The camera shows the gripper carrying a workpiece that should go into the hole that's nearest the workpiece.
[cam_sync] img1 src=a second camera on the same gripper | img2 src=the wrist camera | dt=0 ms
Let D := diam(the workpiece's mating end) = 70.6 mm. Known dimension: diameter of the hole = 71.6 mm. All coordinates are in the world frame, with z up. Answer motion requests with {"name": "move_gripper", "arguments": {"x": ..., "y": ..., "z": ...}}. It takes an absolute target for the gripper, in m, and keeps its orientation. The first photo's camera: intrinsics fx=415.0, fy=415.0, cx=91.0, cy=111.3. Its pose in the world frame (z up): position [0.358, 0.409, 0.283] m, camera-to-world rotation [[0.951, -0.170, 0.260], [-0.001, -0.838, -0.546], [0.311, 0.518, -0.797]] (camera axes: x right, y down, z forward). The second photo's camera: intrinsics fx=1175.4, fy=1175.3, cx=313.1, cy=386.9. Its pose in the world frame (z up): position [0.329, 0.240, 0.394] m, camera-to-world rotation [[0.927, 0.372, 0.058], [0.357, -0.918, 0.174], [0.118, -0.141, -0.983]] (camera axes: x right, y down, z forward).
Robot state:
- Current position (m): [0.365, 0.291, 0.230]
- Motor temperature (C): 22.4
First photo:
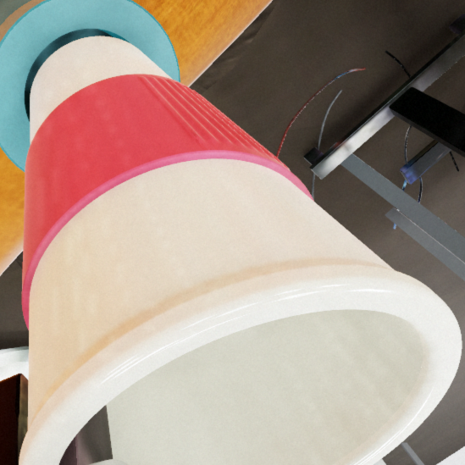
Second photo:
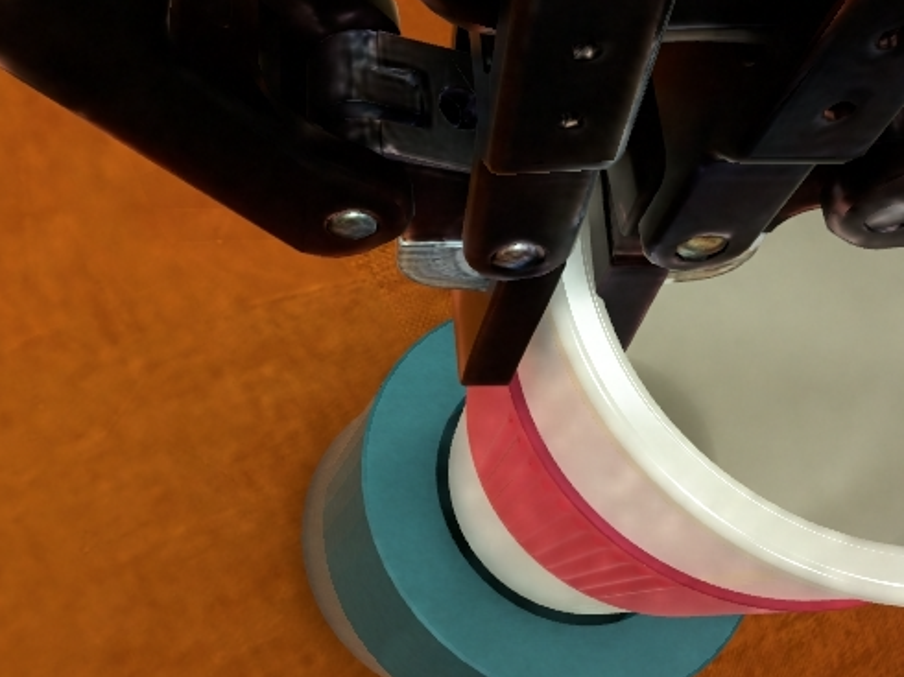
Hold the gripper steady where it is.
{"name": "move_gripper", "arguments": {"x": 0.365, "y": 0.291, "z": 0.230}}
